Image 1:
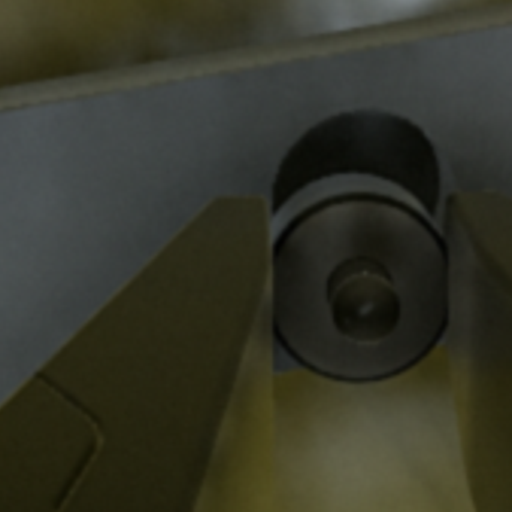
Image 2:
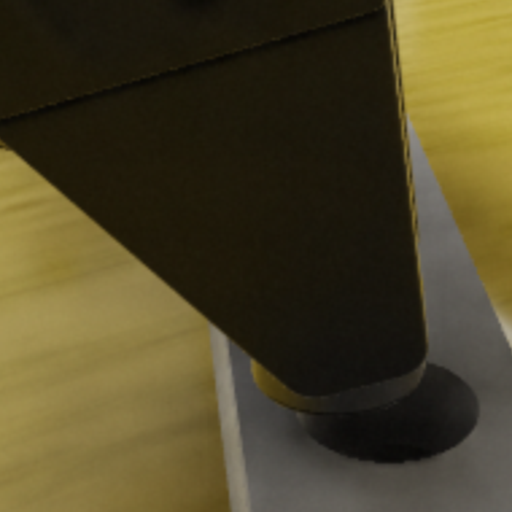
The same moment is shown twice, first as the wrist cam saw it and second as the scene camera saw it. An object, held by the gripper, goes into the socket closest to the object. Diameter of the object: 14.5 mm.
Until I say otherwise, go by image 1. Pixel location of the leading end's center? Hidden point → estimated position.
(351, 261)

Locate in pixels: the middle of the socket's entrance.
(365, 203)

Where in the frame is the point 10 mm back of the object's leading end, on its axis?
(361, 295)

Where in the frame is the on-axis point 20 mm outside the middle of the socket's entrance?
(396, 260)

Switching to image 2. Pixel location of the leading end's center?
(338, 371)

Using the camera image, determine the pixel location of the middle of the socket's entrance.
(387, 406)

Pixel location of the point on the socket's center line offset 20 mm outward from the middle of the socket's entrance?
(387, 193)

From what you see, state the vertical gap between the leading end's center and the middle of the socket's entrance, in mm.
2.5

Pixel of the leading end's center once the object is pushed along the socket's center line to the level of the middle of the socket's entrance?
(339, 396)

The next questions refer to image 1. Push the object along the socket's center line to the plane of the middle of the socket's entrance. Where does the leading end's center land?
(348, 254)

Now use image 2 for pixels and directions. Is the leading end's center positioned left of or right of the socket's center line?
left

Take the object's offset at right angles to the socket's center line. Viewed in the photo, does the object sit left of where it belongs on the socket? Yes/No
Yes

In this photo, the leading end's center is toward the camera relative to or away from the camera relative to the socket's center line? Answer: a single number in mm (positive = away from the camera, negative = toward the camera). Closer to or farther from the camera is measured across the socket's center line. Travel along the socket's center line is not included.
1.4

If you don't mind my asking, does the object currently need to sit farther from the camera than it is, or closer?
closer
